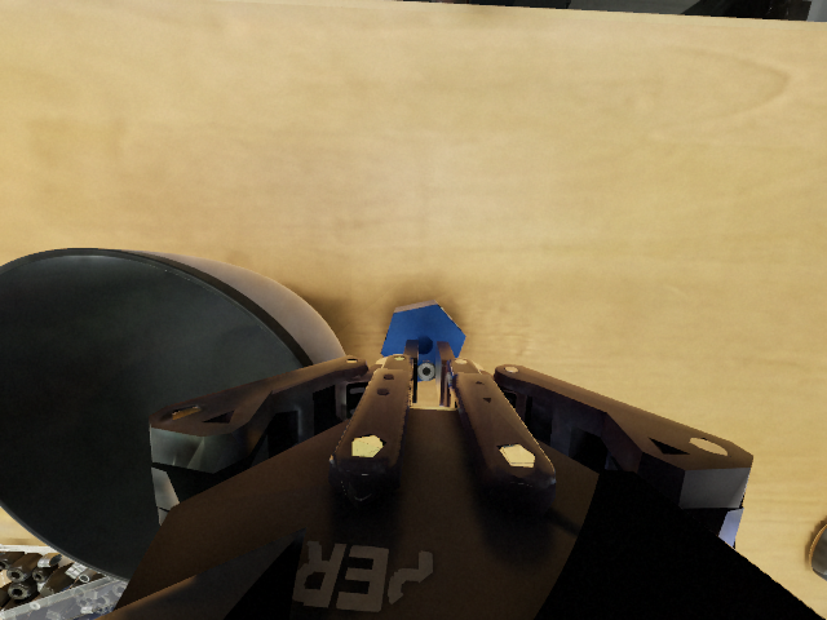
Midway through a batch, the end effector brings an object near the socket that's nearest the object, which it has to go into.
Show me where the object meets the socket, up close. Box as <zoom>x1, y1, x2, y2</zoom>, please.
<zoom>380, 310, 510, 440</zoom>
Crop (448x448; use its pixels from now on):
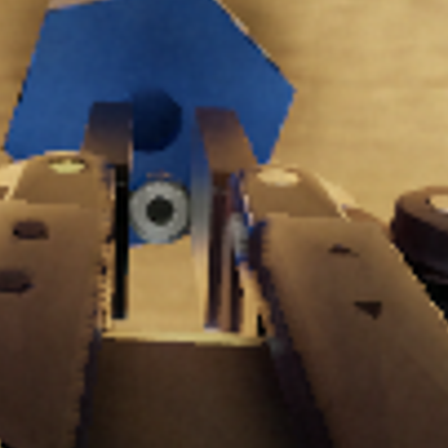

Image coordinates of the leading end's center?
[159, 201]

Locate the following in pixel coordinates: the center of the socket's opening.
[148, 120]

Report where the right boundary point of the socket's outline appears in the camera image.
[182, 116]

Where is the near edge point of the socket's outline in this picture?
[144, 88]

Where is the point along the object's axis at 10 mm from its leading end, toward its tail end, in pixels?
[160, 211]

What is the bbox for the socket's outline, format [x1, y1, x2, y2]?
[114, 88, 182, 153]

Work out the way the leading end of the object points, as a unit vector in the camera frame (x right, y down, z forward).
[0.03, 0.07, 1.00]

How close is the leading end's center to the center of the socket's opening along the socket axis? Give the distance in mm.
Hard to tell at this size: about 5 to 23 mm. A closer look would settle it.

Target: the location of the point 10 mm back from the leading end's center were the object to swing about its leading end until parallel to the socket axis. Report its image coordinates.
[162, 226]

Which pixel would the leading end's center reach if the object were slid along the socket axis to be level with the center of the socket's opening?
[154, 167]

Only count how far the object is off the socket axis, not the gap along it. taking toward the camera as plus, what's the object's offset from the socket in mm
-9.7 mm

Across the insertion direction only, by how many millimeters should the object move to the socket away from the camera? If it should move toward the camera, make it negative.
-9.7 mm
